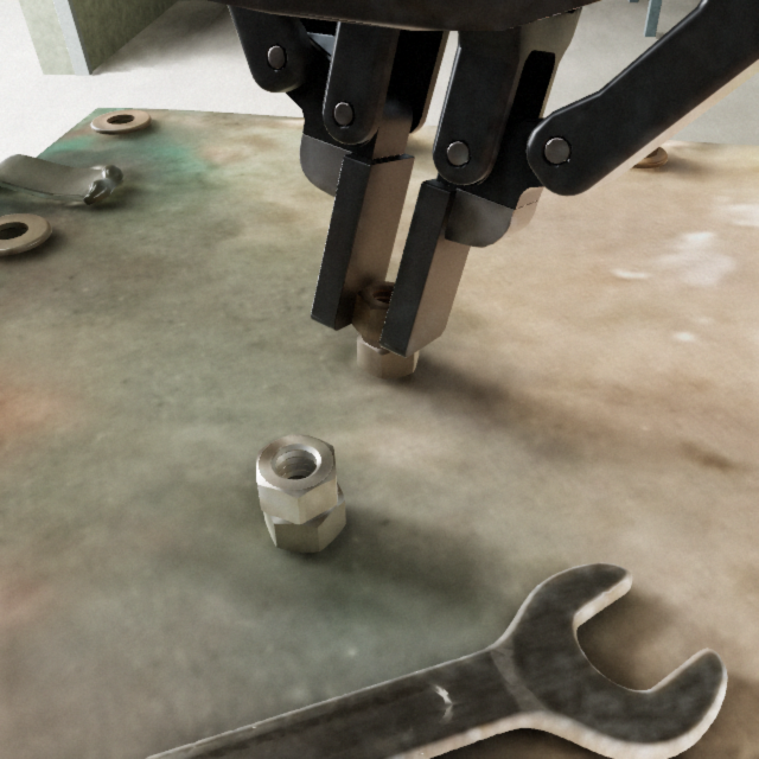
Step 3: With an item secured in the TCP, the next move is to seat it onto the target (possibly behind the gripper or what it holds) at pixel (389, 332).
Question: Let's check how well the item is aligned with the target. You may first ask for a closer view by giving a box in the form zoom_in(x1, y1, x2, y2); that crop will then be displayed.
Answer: zoom_in(300, 240, 450, 390)
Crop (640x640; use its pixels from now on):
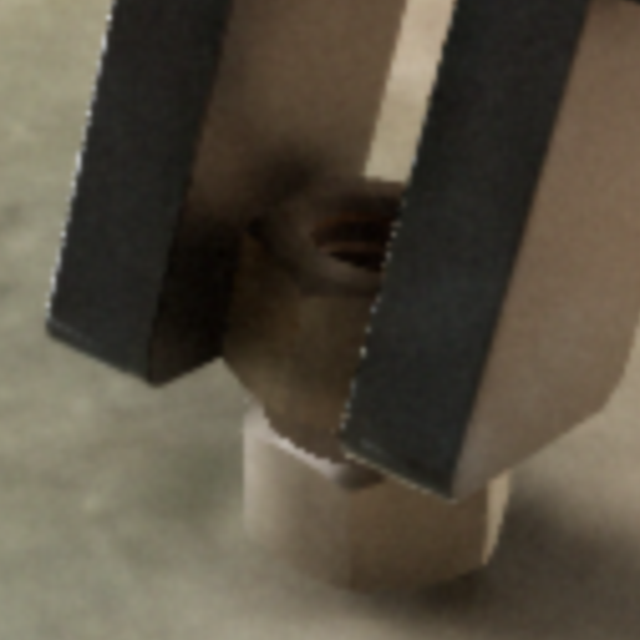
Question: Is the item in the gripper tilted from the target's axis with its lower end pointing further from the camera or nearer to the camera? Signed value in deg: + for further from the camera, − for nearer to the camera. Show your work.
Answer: Lower end at (355, 373)
10 mm back along its center line: (387, 213)
If it were straight, that would be at (357, 222)
The difference has a component of 13.0 px further from the camera
At about 10.35 px/mm, that's 13.0 / 10.35 = 1.3 mm
Its upper end leans asin(1.3 / 10) = 7° that way, so its lower end points nearer to the camera
Answer: -7
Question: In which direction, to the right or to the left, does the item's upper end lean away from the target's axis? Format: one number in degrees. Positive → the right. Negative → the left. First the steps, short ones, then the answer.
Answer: Lower end at (355, 373)
10 mm back along its center line: (387, 213)
If it were straight, that would be at (357, 222)
The difference has a component of 29.7 px to the right
At about 18.76 px/mm, that's 29.7 / 18.76 = 1.6 mm
Its upper end leans asin(1.6 / 10) = 9° that way, so its lower end points to the left
Answer: 9
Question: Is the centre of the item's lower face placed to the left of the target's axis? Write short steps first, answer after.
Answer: Lower end at (355, 373), target at (381, 394)
Gap along the axis ≈ 3.7 mm
Pushed straight on, it lands at (354, 426)
Its miss has a component of 26.9 px to the left
Scale that way ≈ 17.76 px/mm
Offset = 26.9 / 17.76 = 1.5 mm
Answer: yes
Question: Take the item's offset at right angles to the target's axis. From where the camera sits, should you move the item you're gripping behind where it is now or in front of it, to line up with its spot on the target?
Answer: Behind
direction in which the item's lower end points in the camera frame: [-0.17, 0.82, 0.54]
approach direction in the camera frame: [-0.01, 0.76, 0.65]
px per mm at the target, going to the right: 17.6
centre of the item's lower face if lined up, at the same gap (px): (383, 342)
